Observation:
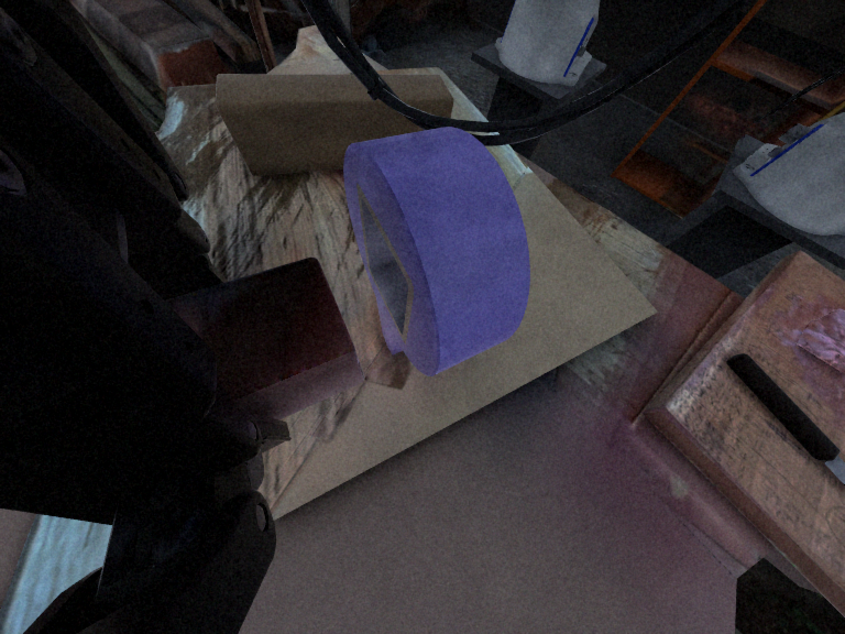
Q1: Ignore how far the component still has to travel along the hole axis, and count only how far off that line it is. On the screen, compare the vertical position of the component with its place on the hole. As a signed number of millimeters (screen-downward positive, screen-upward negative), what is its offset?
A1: +15.9 mm

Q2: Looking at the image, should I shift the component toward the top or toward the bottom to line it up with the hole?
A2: Shift it toward the top of the image.
